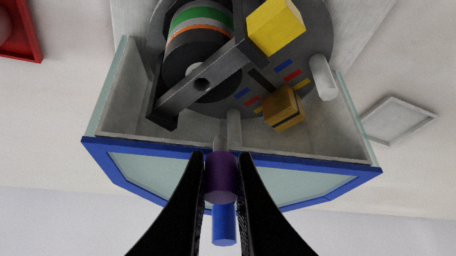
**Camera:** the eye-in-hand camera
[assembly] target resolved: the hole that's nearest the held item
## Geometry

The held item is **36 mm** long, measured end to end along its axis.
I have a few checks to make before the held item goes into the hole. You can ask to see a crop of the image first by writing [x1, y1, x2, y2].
[150, 50, 290, 190]
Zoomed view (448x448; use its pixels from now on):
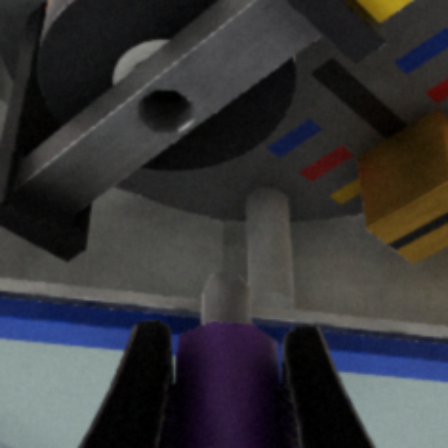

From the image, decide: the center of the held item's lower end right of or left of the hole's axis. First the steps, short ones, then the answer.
Leading end at (226, 279), hole at (165, 111)
Gap along the axis ≈ 36.7 mm
Pushed straight in, it lands at (225, 133)
Its miss has a component of 60.4 px right
Scale that way ≈ 5.09 px/mm
Offset = 60.4 / 5.09 = 11.9 mm
Answer: Right

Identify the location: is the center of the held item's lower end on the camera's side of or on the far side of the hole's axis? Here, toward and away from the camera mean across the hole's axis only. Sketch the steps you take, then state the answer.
Leading end at (226, 279), hole at (165, 111)
Gap along the axis ≈ 36.7 mm
Pushed straight in, it lands at (225, 133)
Its miss has a component of 19.5 px away from the camera
Scale that way ≈ 3.71 px/mm
Offset = 19.5 / 3.71 = 5.3 mm
Answer: Far side

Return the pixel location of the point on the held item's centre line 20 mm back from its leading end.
(226, 379)

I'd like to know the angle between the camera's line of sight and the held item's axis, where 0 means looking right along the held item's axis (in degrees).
54

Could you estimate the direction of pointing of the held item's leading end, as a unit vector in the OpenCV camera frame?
[-0.01, -0.79, 0.61]

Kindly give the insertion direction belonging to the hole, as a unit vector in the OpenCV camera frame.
[-0.02, -0.78, 0.63]

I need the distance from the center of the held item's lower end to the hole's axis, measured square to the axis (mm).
13.0
